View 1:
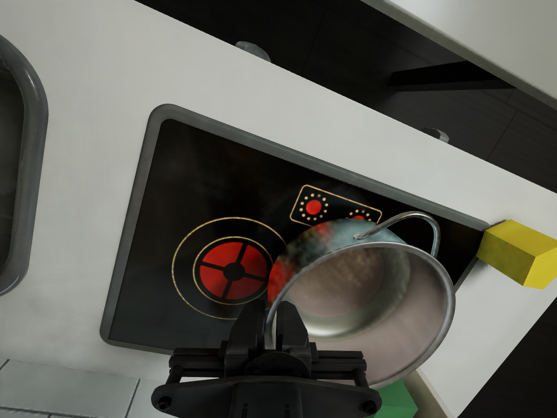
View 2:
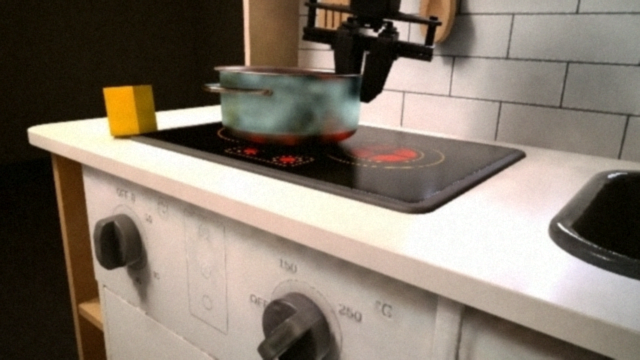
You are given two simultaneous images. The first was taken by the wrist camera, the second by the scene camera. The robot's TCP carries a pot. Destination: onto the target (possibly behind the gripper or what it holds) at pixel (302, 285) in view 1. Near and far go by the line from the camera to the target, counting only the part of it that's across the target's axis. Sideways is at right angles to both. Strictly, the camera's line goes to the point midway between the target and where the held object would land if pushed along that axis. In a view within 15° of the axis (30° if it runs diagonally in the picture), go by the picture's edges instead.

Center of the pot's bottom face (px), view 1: [336, 277]
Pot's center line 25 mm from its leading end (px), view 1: [347, 298]
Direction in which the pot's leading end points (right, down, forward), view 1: [-0.12, -0.38, 0.92]
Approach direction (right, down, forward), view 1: [-0.13, -0.36, 0.92]
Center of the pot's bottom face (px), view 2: [290, 135]
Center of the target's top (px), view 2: [323, 142]
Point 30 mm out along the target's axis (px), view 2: [324, 106]
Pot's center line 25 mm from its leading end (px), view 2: [291, 104]
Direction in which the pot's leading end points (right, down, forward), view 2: [-0.04, 0.96, 0.27]
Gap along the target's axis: 5.5 mm
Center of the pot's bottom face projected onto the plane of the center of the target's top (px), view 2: [290, 141]
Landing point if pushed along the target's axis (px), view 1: [334, 273]

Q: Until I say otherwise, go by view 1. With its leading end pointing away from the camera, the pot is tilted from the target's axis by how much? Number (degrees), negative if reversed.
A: -1

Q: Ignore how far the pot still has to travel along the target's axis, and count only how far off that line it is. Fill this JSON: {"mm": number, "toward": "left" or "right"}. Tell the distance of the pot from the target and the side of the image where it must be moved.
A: {"mm": 27.2, "toward": "left"}
